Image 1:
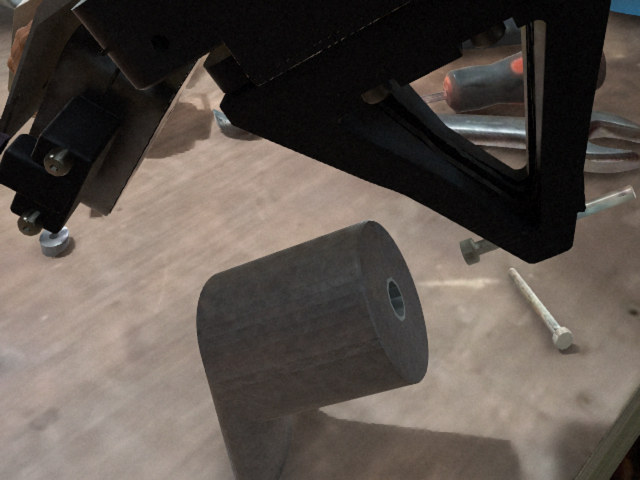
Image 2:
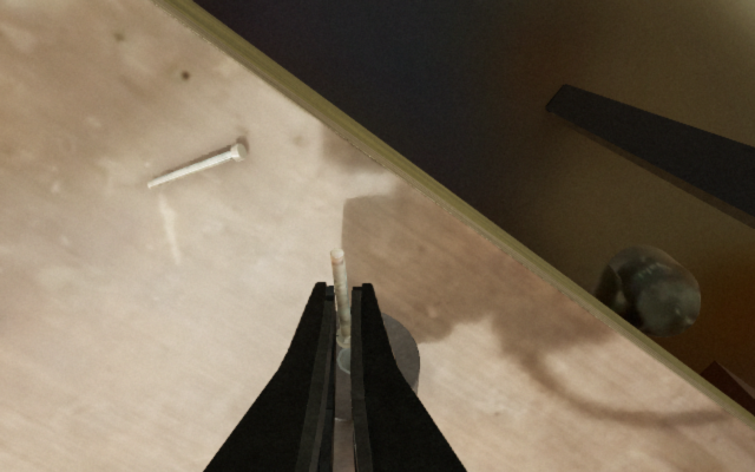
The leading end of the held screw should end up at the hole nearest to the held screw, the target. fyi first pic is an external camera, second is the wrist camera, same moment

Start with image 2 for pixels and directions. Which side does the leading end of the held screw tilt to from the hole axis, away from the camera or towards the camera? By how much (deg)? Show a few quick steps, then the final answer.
If it were straight, the held screw would be seen about 34° from end-on
It's seen about 32° from end-on
Its rear end leans 34 - 32 = 2° towards the camera, so its leading end points away from the camera
Answer: 2° away
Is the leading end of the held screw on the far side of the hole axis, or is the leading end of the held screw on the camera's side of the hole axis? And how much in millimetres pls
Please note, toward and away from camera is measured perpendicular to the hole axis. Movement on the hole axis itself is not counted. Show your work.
Image 2: leading end at (347, 339), hole at (354, 359)
Image 1: leading end at (464, 253), hole at (396, 299)
Let g be the gap along the axis, d the offset away from image 2's camera, and s the offset to the right in image 2
s ≈ -1.9 mm
In image 2 it looks 5.9 mm out along the axis: 0.53 g + 0.85 d + 0.01 s = 5.9
In image 1 it looks 19.2 mm out along the axis: 0.96 g + 0.21 d - 0.21 s = 19.2
Solving: g = 20.9 mm, d = -6.1 mm
Answer: 6.1 mm to the camera's side
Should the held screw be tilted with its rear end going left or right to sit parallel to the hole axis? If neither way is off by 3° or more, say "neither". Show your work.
Leading end at (347, 339)
30 mm back along its center line: (339, 278)
If it were straight, that would be at (342, 274)
The difference has a component of 2.9 px left
At about 3.82 px/mm, that's 2.9 / 3.82 = 0.8 mm
Its rear end leans asin(0.8 / 30) = 2° that way, so its leading end points right
Answer: neither
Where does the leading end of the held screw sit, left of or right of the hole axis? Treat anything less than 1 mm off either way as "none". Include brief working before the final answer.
Leading end at (347, 339), hole at (354, 359)
Gap along the axis ≈ 21.0 mm
Pushed straight in, it lands at (350, 376)
Its miss has a component of 5.8 px left
Scale that way ≈ 3.01 px/mm
Offset = 5.8 / 3.01 = 1.9 mm
Answer: left
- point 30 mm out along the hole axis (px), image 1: (509, 264)
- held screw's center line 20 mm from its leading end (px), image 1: (544, 224)
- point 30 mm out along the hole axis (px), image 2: (351, 304)
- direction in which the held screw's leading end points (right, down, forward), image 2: [0.03, 0.67, 0.74]
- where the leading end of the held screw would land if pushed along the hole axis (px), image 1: (386, 278)
